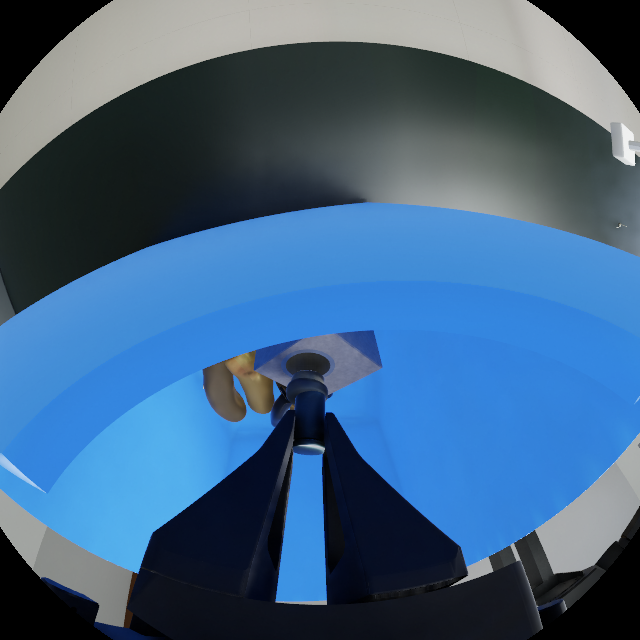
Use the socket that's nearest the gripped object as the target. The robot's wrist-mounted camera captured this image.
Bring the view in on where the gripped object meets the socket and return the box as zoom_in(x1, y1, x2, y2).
zoom_in(190, 320, 360, 490)
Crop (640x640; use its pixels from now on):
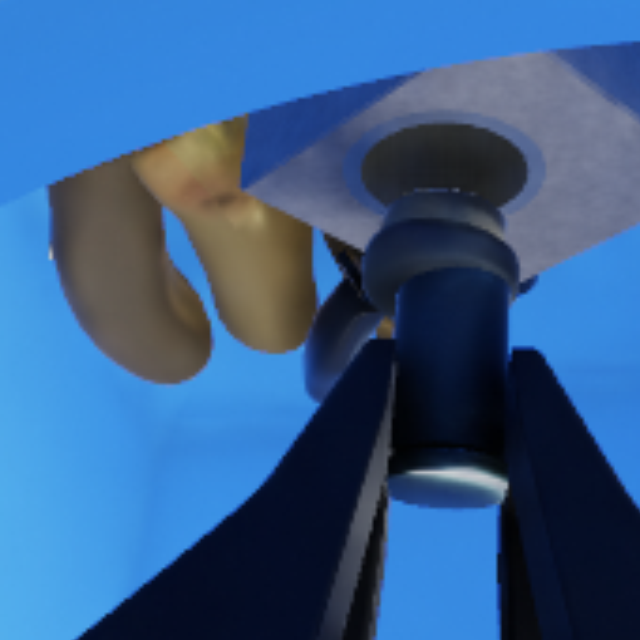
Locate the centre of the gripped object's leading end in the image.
[445, 215]
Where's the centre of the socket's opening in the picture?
[444, 175]
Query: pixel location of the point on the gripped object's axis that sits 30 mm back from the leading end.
[430, 449]
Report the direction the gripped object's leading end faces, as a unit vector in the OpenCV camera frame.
[0.03, -0.71, 0.71]
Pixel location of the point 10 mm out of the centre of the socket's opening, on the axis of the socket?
[446, 243]
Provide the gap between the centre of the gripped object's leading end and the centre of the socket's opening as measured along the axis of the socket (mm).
6 mm
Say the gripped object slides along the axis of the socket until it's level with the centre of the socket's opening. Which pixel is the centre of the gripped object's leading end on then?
[443, 173]
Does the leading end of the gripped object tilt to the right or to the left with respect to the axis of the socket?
right
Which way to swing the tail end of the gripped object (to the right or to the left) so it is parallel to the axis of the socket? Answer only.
right
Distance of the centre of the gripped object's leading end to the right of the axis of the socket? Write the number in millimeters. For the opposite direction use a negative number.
0
